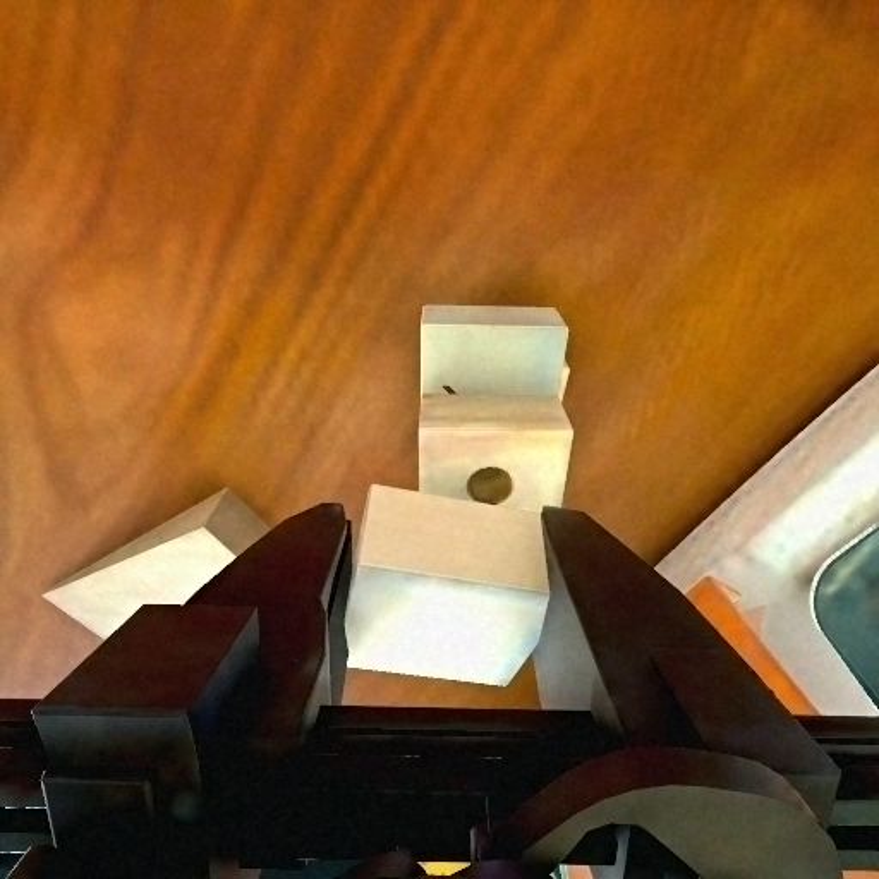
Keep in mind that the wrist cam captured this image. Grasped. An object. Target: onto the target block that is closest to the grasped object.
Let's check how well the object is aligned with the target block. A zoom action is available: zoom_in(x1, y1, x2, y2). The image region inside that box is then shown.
zoom_in(250, 360, 640, 750)
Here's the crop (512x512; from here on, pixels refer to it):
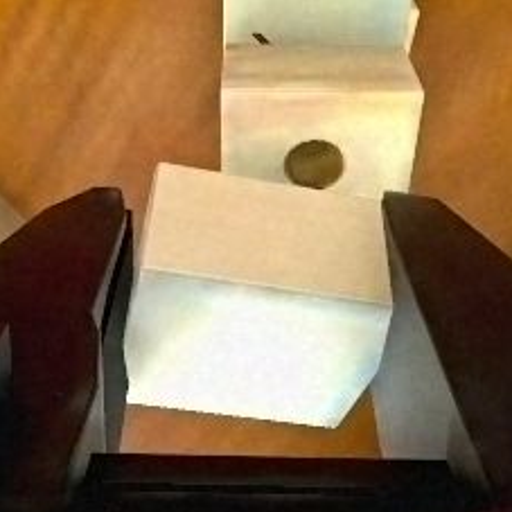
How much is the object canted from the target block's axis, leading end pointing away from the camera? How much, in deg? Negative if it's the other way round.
-10
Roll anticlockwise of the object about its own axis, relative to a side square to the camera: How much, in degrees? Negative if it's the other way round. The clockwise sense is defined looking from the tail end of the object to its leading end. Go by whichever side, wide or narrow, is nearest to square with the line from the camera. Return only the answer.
-14
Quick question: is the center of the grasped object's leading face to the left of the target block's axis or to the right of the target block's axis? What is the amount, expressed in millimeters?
Left, 10.0 mm
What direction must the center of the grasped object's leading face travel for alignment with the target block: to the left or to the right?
Right
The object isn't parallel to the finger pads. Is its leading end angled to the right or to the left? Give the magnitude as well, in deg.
0°
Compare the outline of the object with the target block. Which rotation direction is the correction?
Counterclockwise
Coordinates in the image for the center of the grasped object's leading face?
(253, 253)
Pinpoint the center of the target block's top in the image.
(316, 169)
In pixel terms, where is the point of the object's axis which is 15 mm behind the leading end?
(252, 357)
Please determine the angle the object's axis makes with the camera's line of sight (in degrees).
53°
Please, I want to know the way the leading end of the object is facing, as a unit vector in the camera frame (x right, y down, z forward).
[0.01, -0.65, 0.76]
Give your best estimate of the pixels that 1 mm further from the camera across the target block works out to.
5.1
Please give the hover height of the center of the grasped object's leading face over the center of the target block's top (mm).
18.2 mm
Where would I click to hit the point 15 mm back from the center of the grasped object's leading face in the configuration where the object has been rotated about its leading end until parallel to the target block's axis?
(253, 343)
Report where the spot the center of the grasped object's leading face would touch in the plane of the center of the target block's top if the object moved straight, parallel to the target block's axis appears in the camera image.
(253, 173)
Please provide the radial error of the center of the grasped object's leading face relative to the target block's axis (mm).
10.0 mm
